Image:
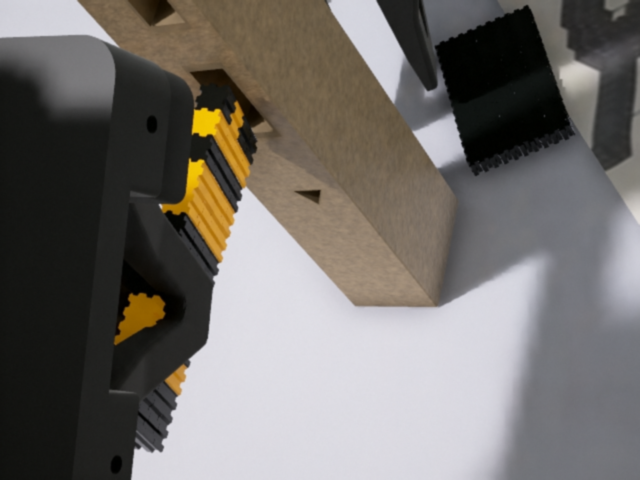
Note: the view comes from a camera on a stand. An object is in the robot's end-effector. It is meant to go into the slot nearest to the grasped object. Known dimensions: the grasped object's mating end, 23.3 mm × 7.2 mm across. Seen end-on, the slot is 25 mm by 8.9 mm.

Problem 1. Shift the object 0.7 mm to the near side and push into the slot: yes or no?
No. That move goes the wrong way. Tilt the object's back end 2° to the near side, pivoting on its leading end. Twist it 13° counterclockwise, as seen from its back end. Move the object 0.7 mm to the far side. Then guide it straight in.
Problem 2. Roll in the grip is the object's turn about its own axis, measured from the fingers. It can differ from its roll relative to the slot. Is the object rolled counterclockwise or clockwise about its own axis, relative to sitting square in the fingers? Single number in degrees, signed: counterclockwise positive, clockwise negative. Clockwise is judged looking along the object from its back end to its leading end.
-10
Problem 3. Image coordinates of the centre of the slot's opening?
[232, 102]
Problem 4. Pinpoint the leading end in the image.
[230, 111]
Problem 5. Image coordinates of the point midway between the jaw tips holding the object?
[187, 311]
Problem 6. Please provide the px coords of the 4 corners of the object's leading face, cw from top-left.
[201, 81], [230, 84], [258, 140], [231, 137]
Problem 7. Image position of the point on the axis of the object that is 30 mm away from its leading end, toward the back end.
[192, 228]
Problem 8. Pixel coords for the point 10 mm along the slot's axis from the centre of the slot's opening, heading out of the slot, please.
[221, 139]
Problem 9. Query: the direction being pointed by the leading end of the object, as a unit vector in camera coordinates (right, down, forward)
[0.25, -0.88, 0.40]
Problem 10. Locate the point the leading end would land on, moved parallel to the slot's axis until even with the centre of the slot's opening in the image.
[234, 101]
